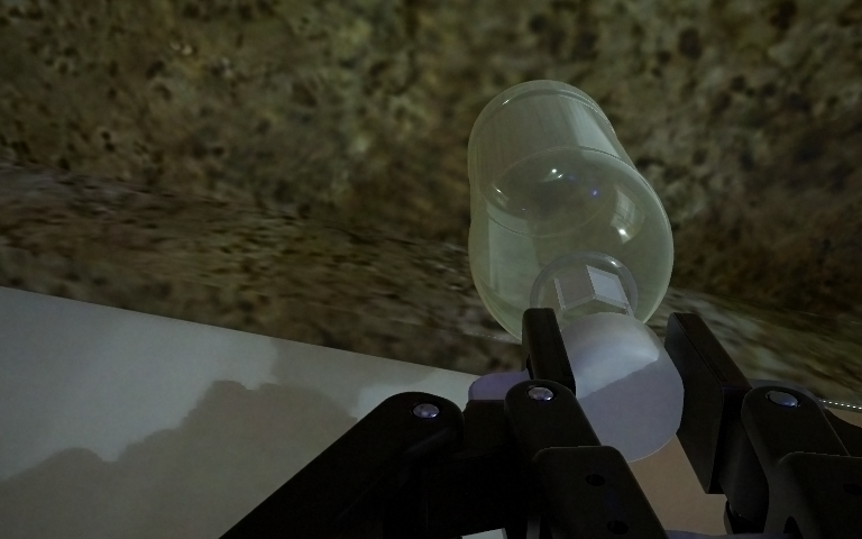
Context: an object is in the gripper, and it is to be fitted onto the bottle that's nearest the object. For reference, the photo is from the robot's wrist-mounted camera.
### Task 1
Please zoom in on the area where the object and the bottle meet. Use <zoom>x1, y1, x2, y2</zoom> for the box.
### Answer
<zoom>490, 250, 710, 470</zoom>
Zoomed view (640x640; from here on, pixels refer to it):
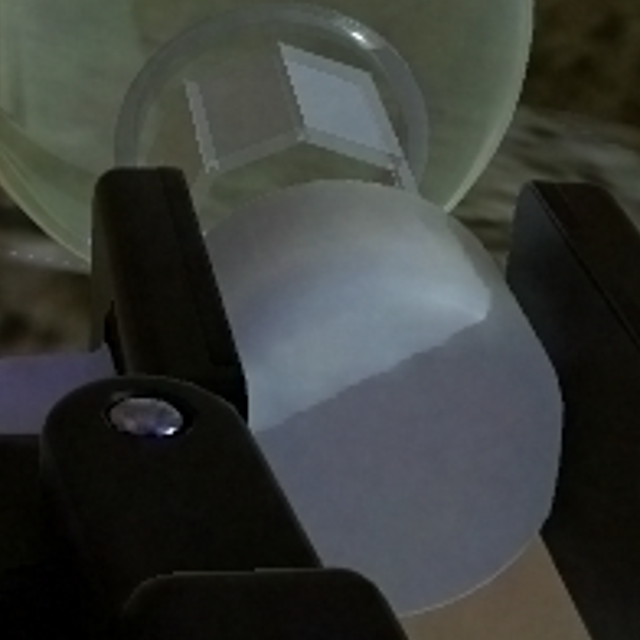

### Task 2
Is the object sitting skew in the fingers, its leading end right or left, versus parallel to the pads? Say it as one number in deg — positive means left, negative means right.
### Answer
-1

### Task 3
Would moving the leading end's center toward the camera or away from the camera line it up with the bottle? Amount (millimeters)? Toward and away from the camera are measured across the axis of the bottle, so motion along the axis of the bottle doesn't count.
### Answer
toward, 2 mm

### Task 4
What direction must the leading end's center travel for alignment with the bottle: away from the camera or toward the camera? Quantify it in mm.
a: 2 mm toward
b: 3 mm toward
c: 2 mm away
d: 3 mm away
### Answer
a

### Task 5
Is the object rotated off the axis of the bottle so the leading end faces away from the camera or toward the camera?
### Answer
away

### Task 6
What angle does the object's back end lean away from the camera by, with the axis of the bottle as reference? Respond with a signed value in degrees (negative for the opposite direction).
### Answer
-9

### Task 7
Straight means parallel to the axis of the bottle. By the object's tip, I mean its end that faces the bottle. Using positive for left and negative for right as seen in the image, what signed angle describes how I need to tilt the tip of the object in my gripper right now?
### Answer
-2°
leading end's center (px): (332, 346)
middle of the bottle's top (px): (299, 246)
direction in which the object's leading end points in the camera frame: [0.05, -0.28, 0.96]
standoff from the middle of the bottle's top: 13 mm
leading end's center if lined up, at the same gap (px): (324, 331)
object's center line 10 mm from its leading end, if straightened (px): (354, 421)
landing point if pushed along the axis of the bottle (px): (307, 261)
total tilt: 10 degrees
